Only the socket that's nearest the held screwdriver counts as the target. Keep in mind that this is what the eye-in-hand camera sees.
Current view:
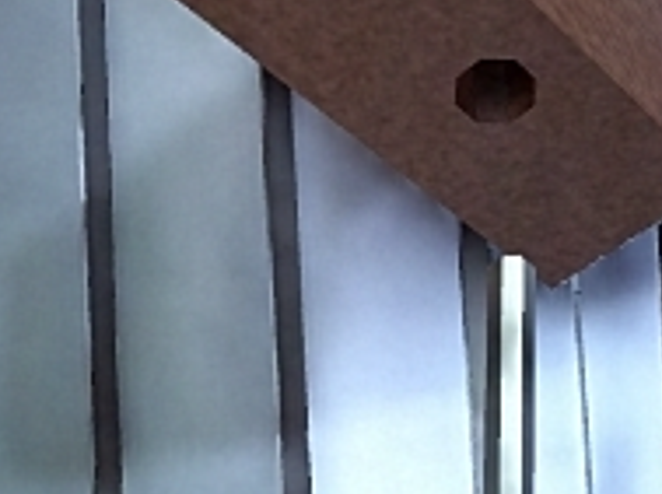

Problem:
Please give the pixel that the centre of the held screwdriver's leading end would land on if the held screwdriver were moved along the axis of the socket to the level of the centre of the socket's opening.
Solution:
(495, 89)

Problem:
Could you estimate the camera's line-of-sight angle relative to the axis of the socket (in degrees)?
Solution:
44

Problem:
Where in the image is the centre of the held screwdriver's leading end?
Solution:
(511, 273)

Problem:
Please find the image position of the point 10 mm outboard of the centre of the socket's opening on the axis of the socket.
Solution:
(501, 155)

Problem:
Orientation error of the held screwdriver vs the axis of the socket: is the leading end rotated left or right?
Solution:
Right

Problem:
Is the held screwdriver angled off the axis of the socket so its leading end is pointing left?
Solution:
No

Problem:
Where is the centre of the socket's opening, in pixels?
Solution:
(495, 92)

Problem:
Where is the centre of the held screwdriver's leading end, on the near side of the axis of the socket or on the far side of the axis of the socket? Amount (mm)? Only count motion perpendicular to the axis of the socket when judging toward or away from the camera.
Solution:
0 mm

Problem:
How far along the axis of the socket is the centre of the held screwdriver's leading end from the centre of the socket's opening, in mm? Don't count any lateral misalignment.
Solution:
28 mm

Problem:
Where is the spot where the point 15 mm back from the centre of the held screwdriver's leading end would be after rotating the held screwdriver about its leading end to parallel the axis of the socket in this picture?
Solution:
(520, 379)

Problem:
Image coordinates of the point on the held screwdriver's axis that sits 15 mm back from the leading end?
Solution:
(510, 377)
